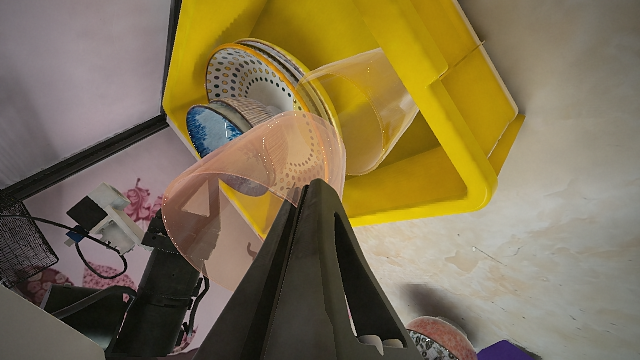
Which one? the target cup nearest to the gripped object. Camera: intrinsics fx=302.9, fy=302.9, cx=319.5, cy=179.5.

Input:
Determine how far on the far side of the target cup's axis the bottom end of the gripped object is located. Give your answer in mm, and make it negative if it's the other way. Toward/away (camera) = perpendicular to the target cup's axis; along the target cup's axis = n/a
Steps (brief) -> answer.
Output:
Leading end at (302, 152), target cup at (334, 127)
Gap along the axis ≈ 30.2 mm
Pushed straight in, it lands at (329, 132)
Its miss has a component of 6.5 px farther from the camera
Scale that way ≈ 0.88 px/mm
Offset = 6.5 / 0.88 = 7.4 mm
=> 7.4
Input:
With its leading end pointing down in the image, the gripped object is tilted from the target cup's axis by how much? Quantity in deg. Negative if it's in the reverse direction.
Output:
-12
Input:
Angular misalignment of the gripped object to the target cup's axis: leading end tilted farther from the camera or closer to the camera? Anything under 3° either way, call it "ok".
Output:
farther
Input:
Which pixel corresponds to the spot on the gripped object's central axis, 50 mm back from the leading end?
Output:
(275, 194)
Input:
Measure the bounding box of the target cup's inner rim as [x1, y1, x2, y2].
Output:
[294, 72, 381, 173]
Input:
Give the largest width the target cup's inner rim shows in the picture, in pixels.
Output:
110 px
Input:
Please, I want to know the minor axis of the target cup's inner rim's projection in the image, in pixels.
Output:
73 px
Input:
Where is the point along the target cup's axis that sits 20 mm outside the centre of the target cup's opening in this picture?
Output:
(316, 140)
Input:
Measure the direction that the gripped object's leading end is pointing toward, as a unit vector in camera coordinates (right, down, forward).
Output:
[0.26, -0.55, 0.79]
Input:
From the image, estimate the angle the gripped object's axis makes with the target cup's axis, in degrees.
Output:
26°
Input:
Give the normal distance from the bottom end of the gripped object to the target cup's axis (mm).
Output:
7.4 mm
